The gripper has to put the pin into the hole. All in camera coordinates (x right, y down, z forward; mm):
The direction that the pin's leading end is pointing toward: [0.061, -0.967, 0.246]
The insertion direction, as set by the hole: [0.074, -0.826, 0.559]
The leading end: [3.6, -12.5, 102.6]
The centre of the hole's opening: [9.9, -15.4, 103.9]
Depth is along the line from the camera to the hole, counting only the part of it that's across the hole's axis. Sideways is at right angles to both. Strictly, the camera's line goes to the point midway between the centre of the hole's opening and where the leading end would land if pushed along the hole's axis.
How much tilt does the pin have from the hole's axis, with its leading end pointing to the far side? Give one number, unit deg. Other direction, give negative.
-19.8
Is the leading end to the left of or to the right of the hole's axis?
Left
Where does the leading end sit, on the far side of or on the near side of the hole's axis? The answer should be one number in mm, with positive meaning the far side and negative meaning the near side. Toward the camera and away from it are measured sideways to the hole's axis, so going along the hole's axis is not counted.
0.5
